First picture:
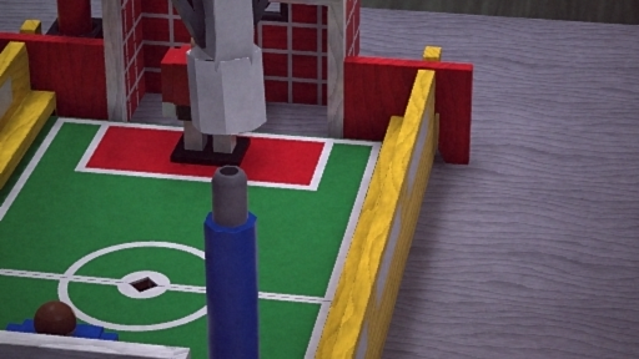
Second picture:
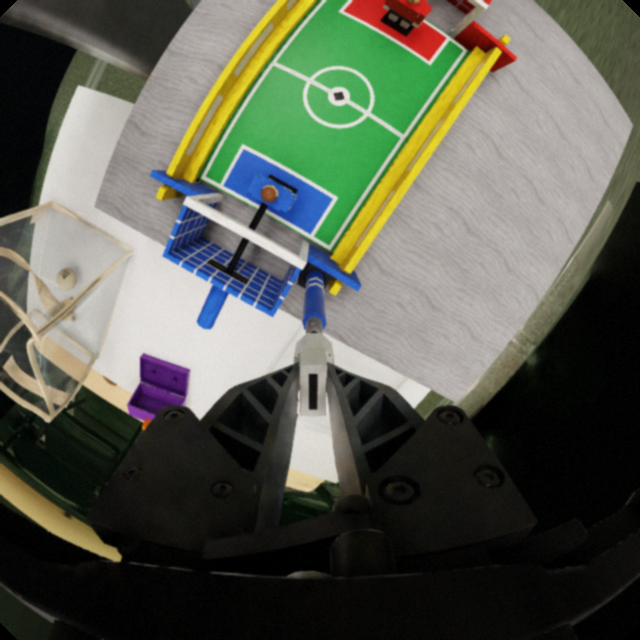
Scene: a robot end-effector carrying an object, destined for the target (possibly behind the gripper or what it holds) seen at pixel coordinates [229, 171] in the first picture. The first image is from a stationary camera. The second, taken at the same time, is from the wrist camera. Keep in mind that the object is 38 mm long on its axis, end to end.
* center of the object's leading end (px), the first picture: (229, 123)
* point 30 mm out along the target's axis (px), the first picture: (226, 55)
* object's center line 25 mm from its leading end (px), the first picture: (221, 20)
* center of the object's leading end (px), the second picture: (314, 349)
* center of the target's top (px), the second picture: (314, 335)
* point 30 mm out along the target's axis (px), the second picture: (313, 370)
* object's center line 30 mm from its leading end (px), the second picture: (313, 381)
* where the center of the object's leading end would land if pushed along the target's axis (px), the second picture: (314, 336)
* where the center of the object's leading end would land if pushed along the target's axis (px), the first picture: (230, 172)

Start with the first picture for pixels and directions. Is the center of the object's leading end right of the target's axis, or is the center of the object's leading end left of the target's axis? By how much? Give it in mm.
0 mm

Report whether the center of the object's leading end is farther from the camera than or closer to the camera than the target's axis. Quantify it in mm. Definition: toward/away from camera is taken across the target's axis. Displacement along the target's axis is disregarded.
closer, 1 mm

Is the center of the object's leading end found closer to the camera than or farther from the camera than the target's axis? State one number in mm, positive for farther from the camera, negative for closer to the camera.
-1

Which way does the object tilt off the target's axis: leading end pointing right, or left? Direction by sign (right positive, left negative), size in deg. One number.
+2.8

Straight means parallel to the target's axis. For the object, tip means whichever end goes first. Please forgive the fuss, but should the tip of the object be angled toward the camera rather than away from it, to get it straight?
No

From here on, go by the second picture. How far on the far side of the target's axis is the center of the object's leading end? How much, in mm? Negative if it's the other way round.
+1
